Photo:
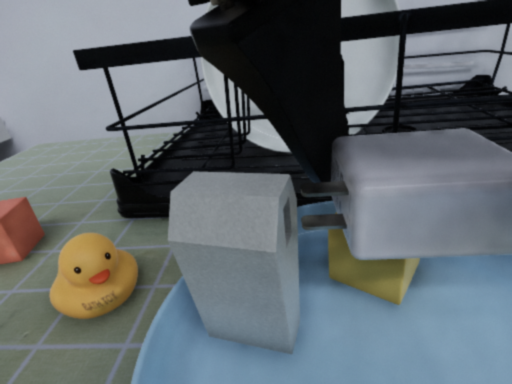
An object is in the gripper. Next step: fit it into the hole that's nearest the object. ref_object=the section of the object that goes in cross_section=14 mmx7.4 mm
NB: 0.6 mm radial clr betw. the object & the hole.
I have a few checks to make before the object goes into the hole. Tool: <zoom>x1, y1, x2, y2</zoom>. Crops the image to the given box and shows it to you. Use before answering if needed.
<zoom>240, 80, 500, 340</zoom>
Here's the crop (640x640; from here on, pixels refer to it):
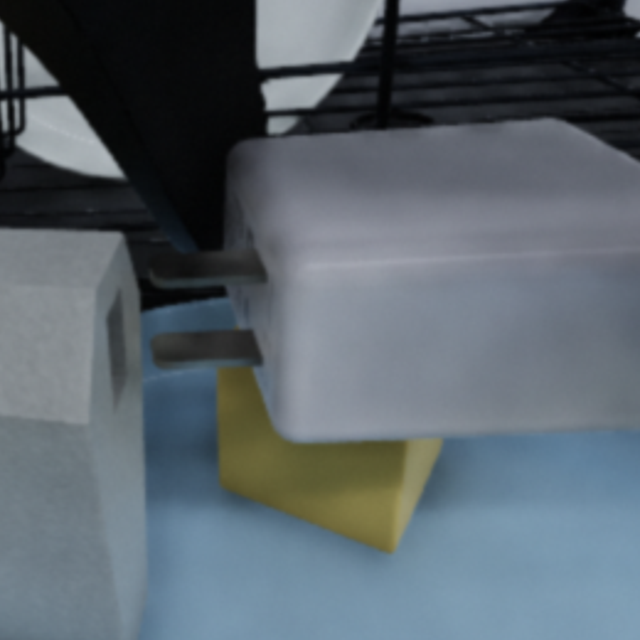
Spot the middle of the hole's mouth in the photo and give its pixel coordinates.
(117, 350)
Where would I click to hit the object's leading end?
(151, 312)
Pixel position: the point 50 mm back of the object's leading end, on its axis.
(539, 293)
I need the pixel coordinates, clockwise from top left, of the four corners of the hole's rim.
(120, 285), (127, 377), (114, 414), (106, 318)
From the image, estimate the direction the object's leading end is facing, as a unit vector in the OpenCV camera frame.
[-1.00, 0.05, 0.08]
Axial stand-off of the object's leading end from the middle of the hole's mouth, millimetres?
4.0 mm
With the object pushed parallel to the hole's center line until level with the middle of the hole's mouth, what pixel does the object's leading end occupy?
(122, 311)
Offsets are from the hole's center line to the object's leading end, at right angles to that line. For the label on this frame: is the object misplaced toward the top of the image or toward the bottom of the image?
Top
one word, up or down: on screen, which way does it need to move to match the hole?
down
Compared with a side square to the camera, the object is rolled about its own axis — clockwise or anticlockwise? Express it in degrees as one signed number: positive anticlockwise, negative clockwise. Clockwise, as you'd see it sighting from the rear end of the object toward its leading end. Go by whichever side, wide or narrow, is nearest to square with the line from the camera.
31
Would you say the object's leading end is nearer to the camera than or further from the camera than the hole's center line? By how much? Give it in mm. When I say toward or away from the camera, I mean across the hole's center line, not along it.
further, 1.5 mm
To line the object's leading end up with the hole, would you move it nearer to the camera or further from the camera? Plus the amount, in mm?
nearer, 1.5 mm
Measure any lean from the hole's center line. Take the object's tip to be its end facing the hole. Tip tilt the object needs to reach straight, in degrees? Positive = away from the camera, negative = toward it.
+13°
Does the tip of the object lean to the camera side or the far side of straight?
It leans to the camera side, by 13°.
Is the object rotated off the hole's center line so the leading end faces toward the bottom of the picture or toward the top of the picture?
down
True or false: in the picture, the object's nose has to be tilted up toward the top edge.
True
